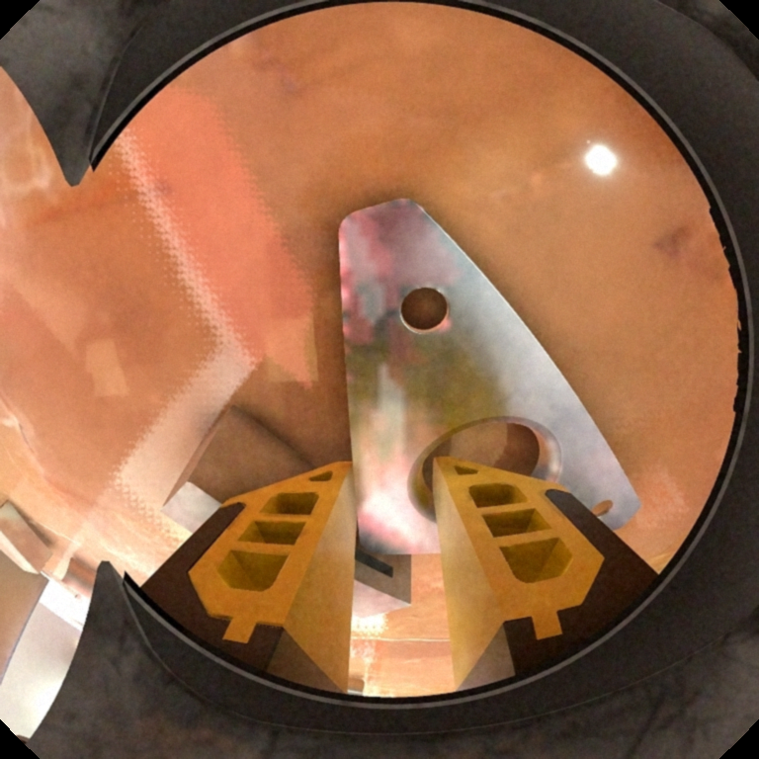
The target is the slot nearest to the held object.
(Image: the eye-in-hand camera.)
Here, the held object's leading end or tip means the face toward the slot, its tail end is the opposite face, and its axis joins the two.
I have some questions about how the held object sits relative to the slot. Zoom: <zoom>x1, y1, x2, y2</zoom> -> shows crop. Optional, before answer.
<zoom>260, 230, 680, 650</zoom>
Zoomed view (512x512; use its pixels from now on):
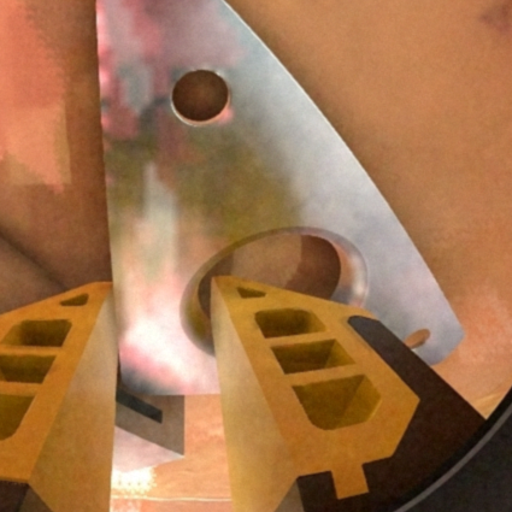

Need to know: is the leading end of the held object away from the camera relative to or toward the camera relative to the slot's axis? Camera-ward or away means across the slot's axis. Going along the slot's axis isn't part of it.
Away

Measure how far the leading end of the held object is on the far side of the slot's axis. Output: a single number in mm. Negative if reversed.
6

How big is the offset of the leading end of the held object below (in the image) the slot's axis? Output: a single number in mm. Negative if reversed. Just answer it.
0

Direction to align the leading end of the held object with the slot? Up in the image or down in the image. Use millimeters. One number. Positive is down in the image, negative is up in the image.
0

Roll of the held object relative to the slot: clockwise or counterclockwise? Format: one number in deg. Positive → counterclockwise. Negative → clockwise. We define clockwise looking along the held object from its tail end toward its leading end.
0

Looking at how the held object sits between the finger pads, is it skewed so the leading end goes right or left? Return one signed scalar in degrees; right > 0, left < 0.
-48

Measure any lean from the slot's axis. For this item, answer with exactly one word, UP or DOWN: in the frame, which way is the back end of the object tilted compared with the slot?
UP
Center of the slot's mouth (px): [117, 394]
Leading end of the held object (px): [132, 387]
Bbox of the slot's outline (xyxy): [63, 357, 162, 424]
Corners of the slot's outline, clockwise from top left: [67, 357], [162, 411], [161, 424], [63, 372]
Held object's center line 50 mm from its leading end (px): [285, 297]
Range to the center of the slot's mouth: 11.9 cm
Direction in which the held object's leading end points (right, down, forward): [-0.70, 0.61, 0.37]
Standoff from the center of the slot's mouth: 1 mm
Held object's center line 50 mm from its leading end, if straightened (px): [291, 310]
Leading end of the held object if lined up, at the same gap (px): [120, 393]
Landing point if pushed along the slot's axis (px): [129, 389]
